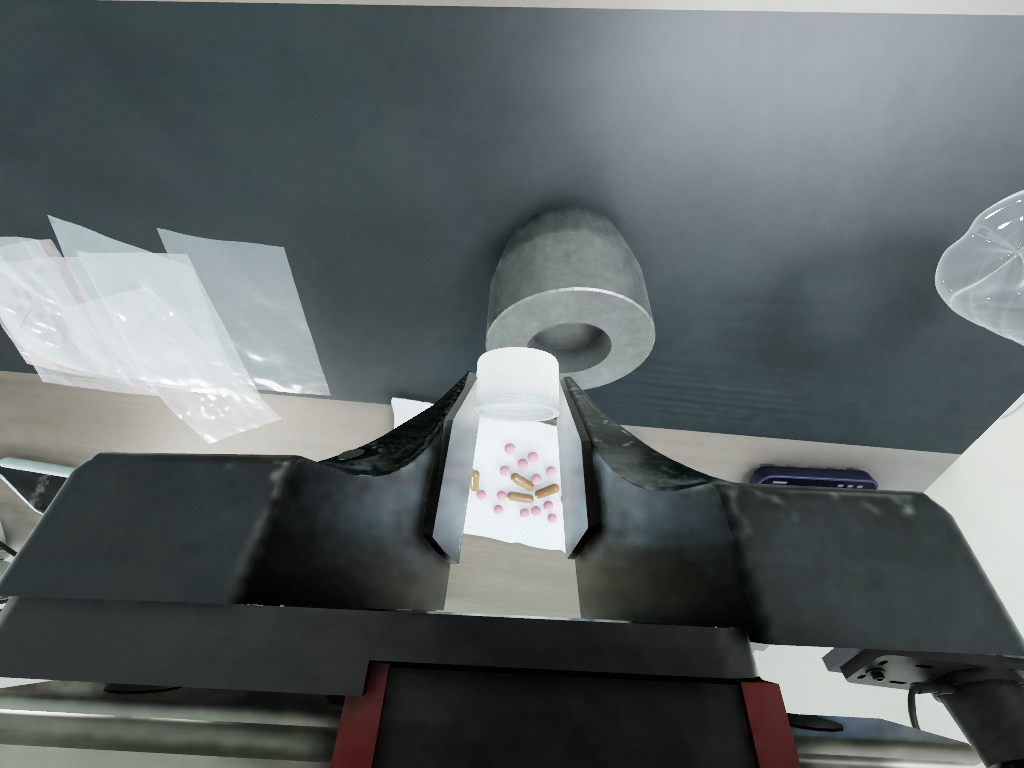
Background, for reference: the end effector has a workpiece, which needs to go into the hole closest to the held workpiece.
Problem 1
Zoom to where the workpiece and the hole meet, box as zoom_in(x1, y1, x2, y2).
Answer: zoom_in(370, 200, 700, 530)
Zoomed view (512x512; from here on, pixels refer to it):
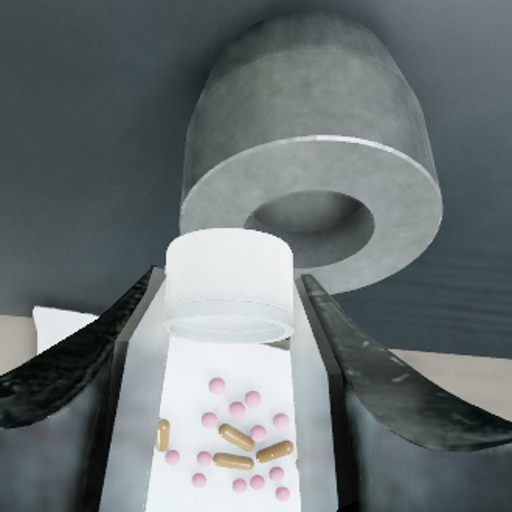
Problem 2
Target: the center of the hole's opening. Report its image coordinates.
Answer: [307, 232]
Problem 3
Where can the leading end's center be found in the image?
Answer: [229, 250]
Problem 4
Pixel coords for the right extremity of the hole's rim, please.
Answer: [374, 231]
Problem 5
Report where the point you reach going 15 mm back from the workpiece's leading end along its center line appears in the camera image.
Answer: [227, 307]
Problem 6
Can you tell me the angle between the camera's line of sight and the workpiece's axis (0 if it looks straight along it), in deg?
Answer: 69
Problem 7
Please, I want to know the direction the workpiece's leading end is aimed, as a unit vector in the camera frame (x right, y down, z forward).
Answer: [0.04, -0.95, 0.30]
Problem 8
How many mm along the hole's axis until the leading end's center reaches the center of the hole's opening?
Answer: 4.4 mm
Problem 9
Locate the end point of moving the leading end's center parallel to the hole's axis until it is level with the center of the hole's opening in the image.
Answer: [229, 236]
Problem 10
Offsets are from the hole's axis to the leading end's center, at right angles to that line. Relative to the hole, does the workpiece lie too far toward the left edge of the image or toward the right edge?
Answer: It lies too far toward the left edge.
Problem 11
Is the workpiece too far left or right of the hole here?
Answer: left
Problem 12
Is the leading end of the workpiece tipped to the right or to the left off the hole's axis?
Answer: Right
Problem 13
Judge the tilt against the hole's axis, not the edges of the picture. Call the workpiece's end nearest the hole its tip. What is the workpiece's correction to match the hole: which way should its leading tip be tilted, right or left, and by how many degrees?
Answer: Left, 2 degrees
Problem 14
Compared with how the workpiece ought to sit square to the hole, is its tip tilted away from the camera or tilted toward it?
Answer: Toward it
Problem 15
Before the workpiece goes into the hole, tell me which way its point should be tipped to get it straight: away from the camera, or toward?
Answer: Away
